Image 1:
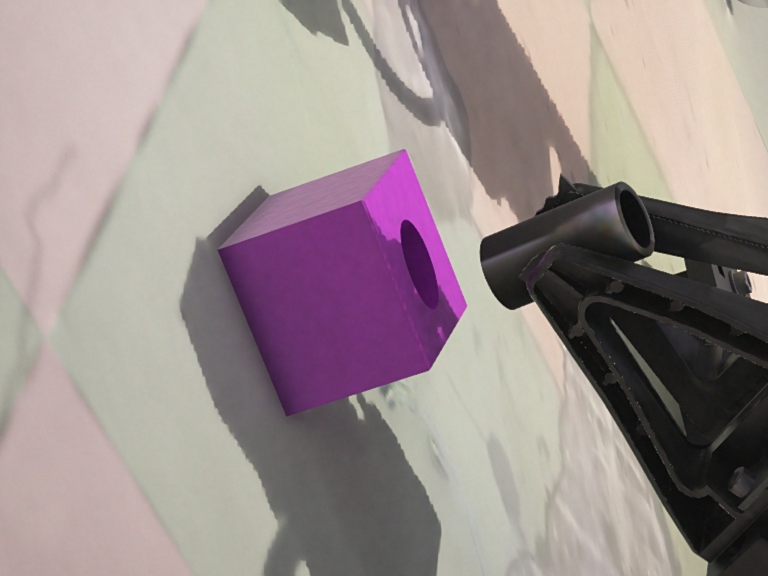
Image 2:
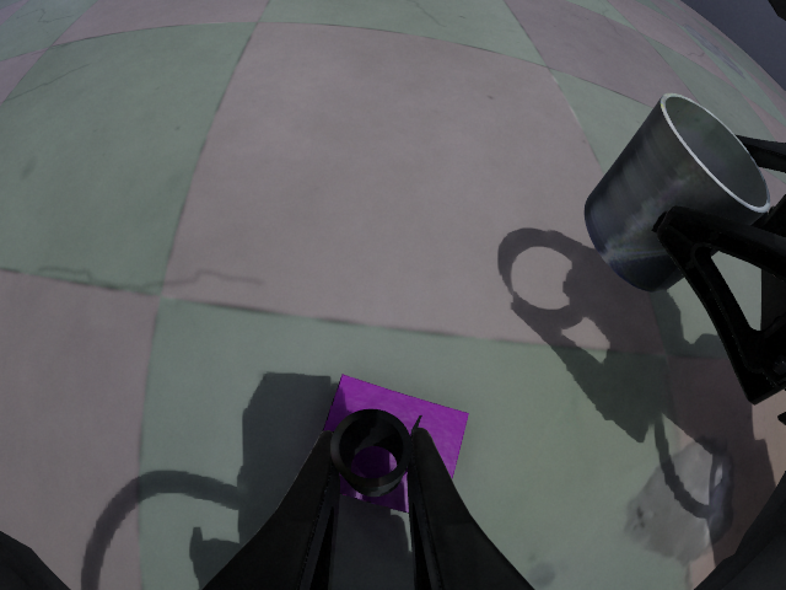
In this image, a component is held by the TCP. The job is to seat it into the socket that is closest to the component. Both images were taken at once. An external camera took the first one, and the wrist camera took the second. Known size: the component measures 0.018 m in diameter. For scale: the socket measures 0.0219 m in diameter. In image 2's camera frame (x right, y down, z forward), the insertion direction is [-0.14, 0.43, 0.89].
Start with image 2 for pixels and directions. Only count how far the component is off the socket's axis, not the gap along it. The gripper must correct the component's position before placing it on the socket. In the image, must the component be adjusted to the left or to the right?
To the right
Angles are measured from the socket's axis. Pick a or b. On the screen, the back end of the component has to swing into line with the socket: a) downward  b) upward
a
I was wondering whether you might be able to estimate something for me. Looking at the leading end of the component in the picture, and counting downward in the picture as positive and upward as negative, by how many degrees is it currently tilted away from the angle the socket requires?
+7°
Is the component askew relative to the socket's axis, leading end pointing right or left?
right
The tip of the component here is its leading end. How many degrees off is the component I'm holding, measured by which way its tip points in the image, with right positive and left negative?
6°
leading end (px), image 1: (499, 273)
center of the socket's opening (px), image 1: (419, 264)
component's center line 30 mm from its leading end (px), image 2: (371, 451)
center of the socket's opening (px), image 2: (384, 451)
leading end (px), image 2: (374, 468)
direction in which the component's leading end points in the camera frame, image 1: [-0.84, 0.34, 0.43]
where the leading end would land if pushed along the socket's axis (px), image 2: (369, 468)
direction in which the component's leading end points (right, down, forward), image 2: [-0.03, 0.54, 0.84]
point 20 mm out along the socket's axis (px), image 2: (391, 448)
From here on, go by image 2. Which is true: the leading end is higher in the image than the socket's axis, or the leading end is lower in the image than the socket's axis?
lower
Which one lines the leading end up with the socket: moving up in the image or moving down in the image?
up
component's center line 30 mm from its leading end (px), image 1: (613, 227)
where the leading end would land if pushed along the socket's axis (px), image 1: (428, 297)
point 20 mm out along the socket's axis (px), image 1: (499, 237)
